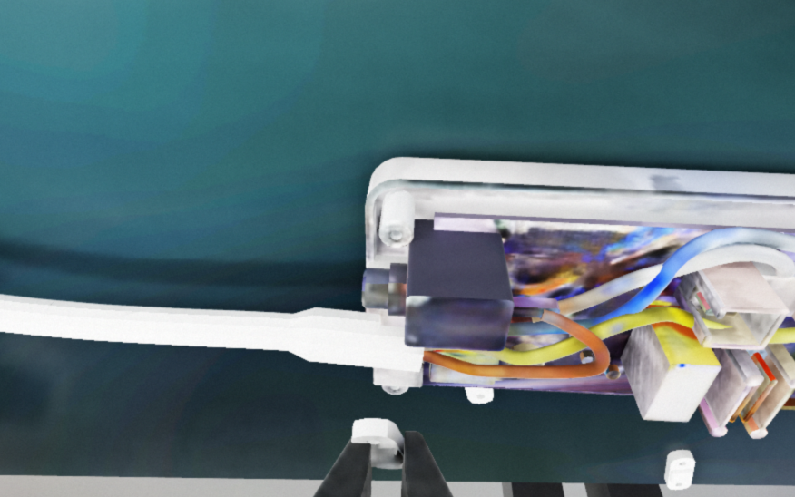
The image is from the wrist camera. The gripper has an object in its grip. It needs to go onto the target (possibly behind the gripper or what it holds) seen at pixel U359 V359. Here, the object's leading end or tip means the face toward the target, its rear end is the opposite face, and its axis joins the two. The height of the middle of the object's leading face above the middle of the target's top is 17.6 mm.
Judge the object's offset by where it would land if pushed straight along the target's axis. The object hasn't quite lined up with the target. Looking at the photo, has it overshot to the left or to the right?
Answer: It has overshot to the right.
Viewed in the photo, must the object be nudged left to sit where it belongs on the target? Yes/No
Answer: Yes
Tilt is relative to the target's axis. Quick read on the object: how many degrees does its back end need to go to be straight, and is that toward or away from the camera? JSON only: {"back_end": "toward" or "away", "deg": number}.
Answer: {"back_end": "toward", "deg": 14}
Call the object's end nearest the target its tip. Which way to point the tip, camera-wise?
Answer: Away from the camera.
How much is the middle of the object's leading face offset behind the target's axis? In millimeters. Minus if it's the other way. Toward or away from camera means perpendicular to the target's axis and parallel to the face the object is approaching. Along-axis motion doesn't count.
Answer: +0.4
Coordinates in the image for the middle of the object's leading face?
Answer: [383, 437]
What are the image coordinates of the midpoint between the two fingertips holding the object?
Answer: [387, 454]
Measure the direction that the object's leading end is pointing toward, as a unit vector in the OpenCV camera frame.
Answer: [0.03, -0.78, 0.62]
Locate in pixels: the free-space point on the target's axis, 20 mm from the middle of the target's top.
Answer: [347, 444]
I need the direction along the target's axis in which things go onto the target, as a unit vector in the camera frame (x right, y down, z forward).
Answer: [0.04, -0.60, 0.80]
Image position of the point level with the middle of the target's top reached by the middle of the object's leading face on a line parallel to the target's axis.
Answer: [388, 363]
